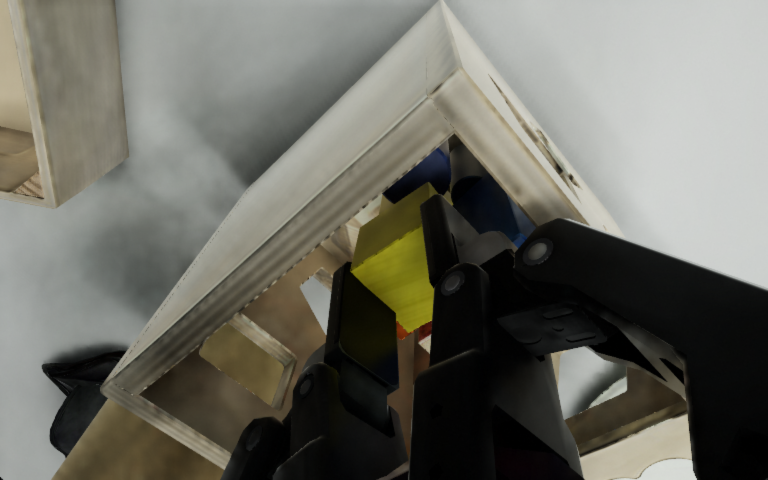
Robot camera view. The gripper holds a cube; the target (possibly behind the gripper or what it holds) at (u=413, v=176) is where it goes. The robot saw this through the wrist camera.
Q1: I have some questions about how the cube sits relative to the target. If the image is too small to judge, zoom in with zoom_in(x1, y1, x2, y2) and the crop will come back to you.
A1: zoom_in(330, 140, 570, 380)
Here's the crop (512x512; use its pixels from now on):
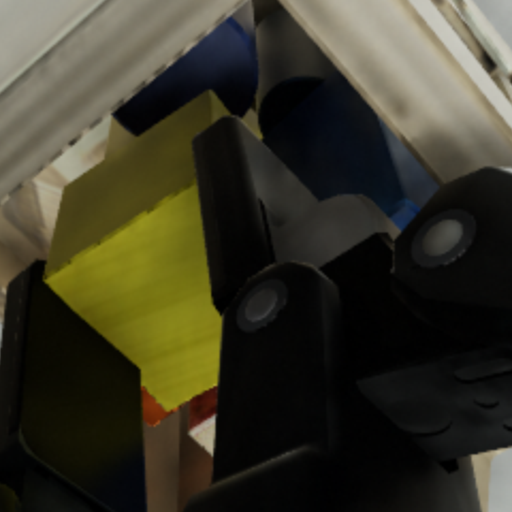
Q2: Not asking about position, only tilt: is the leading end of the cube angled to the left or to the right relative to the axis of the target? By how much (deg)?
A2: 1° left
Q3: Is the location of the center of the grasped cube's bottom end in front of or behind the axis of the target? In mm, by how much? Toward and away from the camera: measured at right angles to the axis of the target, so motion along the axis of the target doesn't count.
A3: 10.1 mm behind
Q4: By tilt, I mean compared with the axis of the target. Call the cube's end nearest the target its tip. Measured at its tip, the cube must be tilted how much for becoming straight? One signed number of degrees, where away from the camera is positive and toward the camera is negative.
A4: -2°
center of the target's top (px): (177, 78)
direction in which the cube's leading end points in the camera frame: [0.06, -0.49, 0.87]
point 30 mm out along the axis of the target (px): (172, 157)
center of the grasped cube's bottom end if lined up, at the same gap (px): (173, 147)
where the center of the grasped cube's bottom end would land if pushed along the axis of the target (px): (191, 129)
